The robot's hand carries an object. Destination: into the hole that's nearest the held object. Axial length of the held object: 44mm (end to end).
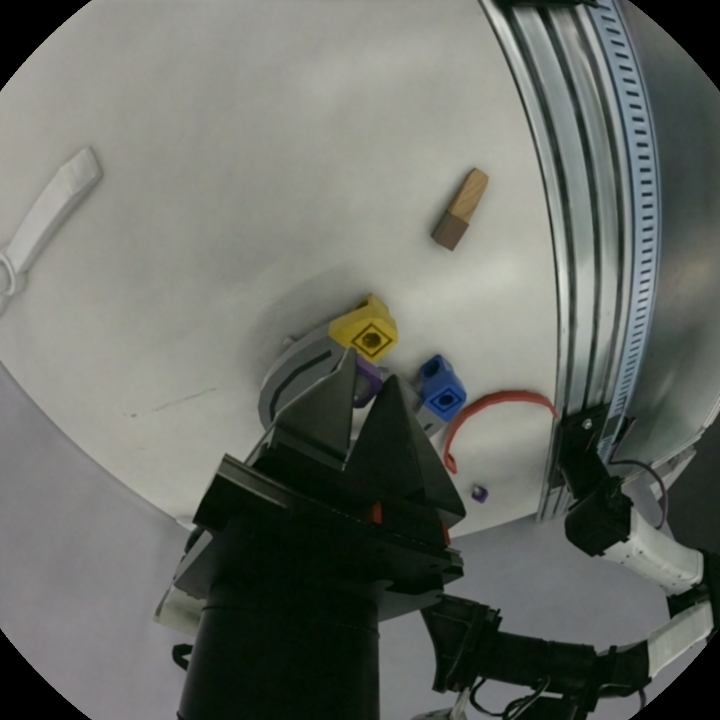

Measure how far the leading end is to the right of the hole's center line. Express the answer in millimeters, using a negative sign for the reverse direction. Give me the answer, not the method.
-8.5

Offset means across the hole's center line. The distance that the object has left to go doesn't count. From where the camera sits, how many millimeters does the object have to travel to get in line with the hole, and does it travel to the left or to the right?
8.5 mm, to the right

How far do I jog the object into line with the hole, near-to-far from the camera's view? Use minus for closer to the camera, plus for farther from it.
+4.2 mm

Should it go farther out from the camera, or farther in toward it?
Farther out from the camera, 4.2 mm.

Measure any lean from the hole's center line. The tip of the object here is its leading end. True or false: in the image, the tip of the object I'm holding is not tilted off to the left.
True

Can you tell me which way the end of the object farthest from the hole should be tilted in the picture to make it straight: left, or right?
Right

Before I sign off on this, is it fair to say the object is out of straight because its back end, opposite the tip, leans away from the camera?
No

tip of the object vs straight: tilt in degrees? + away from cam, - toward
+12°

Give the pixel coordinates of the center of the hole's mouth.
(371, 341)

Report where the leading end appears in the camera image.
(358, 356)

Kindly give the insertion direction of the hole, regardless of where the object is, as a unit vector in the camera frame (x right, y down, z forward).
[-0.02, -0.62, 0.79]

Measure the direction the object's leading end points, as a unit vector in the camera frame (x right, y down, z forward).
[0.03, -0.44, 0.90]

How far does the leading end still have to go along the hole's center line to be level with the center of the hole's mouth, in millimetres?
21.2 mm

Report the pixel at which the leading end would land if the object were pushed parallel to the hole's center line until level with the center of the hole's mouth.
(357, 336)

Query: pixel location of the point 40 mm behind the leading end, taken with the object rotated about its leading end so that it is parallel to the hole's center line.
(359, 407)
